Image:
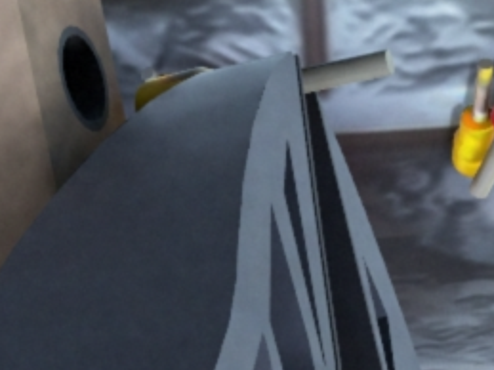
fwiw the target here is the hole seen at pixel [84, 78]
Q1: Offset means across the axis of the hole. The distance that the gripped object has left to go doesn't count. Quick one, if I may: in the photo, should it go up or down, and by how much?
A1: Up, 5.7 mm
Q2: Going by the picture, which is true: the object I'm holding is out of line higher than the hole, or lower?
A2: lower
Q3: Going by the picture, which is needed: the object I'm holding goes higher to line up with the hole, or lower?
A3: higher
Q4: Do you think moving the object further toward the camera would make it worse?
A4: No
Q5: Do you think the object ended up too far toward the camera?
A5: No
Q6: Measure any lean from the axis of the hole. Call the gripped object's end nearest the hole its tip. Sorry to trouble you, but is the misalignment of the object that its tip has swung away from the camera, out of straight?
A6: Yes
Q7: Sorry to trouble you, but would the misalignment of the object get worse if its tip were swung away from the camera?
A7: Yes
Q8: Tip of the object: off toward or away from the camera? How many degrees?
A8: Away, 6.5°
